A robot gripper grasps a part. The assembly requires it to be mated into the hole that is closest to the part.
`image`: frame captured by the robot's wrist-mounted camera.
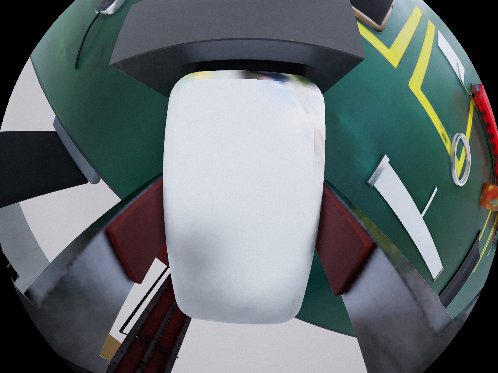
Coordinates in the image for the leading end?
(247, 81)

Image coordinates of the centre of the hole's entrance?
(247, 74)

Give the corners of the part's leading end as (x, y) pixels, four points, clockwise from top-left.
(184, 70), (311, 74), (296, 96), (200, 92)

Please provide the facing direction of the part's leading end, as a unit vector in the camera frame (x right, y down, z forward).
[0.05, -0.99, -0.11]

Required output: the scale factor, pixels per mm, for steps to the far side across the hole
0.8

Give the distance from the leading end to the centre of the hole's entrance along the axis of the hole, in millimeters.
8 mm

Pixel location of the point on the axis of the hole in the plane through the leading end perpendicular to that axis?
(247, 88)

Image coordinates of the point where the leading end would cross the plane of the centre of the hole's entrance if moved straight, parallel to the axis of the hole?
(248, 67)

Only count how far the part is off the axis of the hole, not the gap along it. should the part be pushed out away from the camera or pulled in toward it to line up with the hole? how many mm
pushed out away from the camera, 8 mm

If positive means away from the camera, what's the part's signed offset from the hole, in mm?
-8 mm

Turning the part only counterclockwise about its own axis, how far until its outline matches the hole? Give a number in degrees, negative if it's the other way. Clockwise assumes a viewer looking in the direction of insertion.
2

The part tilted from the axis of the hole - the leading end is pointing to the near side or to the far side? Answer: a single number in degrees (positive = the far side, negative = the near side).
4

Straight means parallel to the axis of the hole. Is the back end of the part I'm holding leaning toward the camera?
Yes.

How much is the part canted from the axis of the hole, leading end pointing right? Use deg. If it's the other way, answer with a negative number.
0
